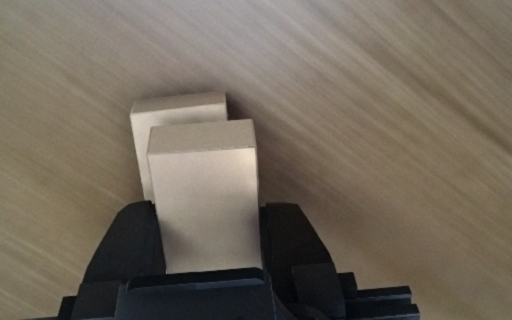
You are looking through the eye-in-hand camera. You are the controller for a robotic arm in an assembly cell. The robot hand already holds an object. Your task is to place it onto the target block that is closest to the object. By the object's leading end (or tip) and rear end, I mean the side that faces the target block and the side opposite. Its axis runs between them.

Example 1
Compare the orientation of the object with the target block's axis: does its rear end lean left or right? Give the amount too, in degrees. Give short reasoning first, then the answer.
Leading end at (210, 204)
10 mm back along its center line: (211, 224)
If it were straight, that would be at (211, 219)
The difference has a component of 0.0 px left
At about 3.33 px/mm, that's 0.0 / 3.33 = 0.0 mm
Its rear end leans asin(0.0 / 10) = 0° that way
Final answer: 0 deg

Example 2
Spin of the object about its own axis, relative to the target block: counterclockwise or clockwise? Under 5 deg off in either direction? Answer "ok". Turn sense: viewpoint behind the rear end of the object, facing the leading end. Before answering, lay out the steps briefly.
Across its leading end, its midline runs from (163, 208) to (257, 200)
Matched to the target block, that would run from (163, 209) to (257, 199)
So it's rolled about 1° clockwise
Final answer: ok

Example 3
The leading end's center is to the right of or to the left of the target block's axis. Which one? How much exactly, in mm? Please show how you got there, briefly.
Leading end at (210, 204), target block at (190, 195)
Gap along the axis ≈ 6.5 mm
Pushed straight on, it lands at (210, 195)
Its miss has a component of 20.1 px right
Scale that way ≈ 3.08 px/mm
Offset = 20.1 / 3.08 = 6.5 mm
Final answer: Right, 6.5 mm

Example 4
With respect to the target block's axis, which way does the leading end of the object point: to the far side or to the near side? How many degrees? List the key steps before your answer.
If it were straight, the object would be seen about 27° from end-on
It's seen about 38° from end-on
Its rear end leans 38 - 27 = 11° to the far side, so its leading end points to the near side
Final answer: Near side, 11 deg

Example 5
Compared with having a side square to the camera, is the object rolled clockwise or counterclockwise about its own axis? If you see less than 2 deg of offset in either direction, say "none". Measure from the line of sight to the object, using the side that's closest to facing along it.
Counterclockwise

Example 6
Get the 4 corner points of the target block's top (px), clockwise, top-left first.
(128, 112), (227, 102), (245, 268), (158, 279)

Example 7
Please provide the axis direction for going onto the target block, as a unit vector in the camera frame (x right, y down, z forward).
[-0.08, -0.39, 0.92]

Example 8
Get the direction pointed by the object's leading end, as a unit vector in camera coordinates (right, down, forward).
[-0.07, -0.55, 0.83]

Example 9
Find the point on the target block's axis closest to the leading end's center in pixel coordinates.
(190, 204)
